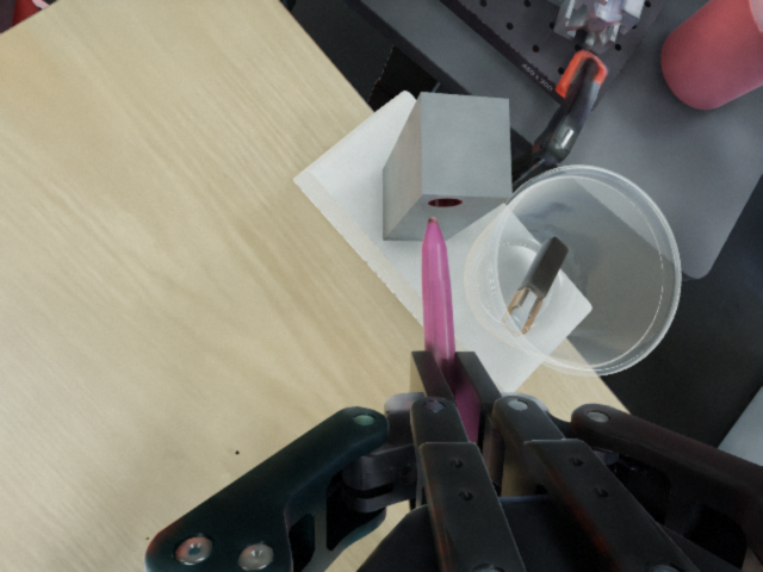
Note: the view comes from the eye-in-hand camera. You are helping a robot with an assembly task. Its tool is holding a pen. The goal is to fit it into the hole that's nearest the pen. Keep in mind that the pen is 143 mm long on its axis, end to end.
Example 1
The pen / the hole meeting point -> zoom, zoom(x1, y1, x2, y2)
zoom(380, 190, 530, 340)
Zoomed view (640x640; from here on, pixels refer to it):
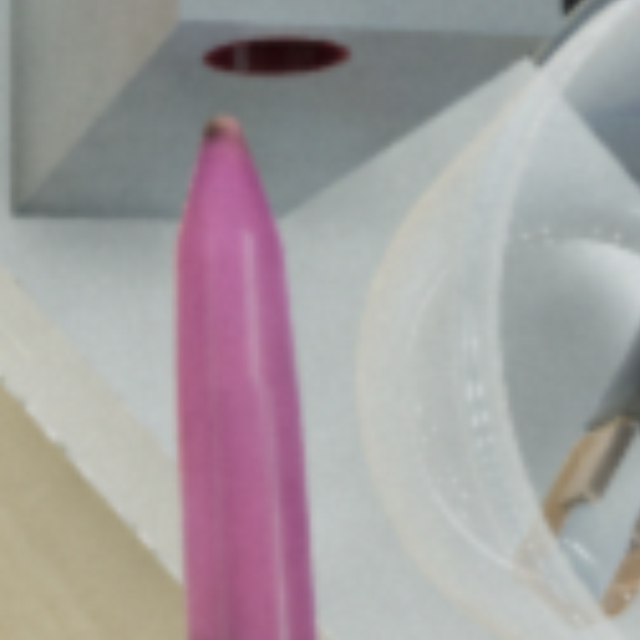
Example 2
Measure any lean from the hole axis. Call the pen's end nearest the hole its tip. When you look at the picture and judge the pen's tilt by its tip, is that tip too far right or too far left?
The tip is too far left.
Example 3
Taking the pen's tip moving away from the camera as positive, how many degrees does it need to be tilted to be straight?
-15°
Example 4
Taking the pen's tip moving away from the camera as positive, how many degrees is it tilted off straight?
15°
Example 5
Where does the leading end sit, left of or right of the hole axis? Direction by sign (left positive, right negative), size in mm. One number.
5.1
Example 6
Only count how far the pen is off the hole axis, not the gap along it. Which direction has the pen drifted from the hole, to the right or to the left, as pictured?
It has drifted to the left.
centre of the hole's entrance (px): (276, 56)
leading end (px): (221, 119)
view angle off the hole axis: 74°
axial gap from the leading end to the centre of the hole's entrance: 5.7 mm
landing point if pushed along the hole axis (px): (220, 59)
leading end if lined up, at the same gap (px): (277, 116)
